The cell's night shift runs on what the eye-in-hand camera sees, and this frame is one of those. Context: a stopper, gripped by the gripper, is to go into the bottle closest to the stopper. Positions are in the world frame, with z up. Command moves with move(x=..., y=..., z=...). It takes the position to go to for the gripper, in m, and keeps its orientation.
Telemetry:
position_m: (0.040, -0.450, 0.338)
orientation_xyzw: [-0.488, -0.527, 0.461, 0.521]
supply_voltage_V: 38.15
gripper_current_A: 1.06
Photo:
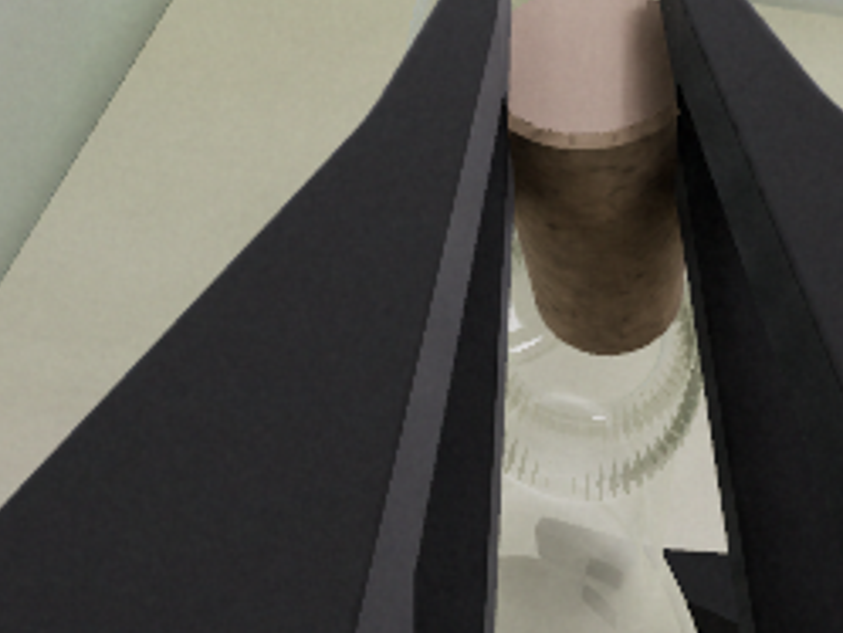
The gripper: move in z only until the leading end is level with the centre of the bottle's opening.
move(x=0.040, y=-0.450, z=0.325)

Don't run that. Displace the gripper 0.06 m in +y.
move(x=0.040, y=-0.390, z=0.338)
